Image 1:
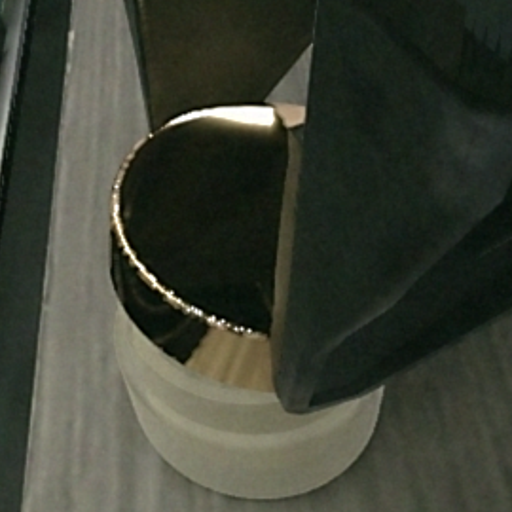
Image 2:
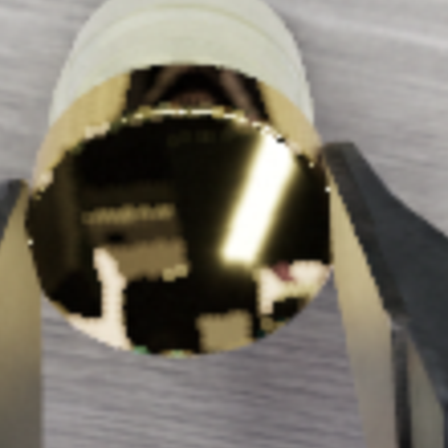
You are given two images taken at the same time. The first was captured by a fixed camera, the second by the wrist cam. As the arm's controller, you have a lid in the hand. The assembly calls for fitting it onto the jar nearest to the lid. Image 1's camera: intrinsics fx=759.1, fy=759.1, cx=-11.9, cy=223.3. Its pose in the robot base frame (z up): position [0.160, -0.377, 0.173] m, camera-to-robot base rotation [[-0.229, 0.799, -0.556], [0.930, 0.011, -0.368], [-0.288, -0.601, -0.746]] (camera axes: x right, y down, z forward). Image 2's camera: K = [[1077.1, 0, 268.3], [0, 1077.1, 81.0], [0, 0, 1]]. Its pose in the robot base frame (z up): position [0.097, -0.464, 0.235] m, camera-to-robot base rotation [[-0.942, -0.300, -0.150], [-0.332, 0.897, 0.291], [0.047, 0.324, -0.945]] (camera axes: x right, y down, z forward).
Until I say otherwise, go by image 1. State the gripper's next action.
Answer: Swing the lid's tail end 10 degrees to the left and 5 degrees nearer to the camera, pivoting on its leading end. Move the lid 3.4 mm to the left and 1.5 mm nearer to the camera. Then push it straight on.
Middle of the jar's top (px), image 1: [241, 287]
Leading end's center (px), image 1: [259, 261]
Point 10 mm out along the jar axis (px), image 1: [239, 257]
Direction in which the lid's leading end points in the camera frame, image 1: [0.10, 0.67, 0.74]
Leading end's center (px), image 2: [182, 190]
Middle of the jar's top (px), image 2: [180, 159]
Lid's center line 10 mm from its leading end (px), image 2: [183, 223]
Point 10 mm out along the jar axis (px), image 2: [178, 180]
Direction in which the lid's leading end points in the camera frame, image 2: [-0.08, -0.50, 0.86]
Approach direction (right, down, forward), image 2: [-0.05, -0.32, 0.94]
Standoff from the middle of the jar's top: 6.6 mm
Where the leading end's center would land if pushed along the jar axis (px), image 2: [183, 176]
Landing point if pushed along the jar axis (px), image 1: [260, 280]
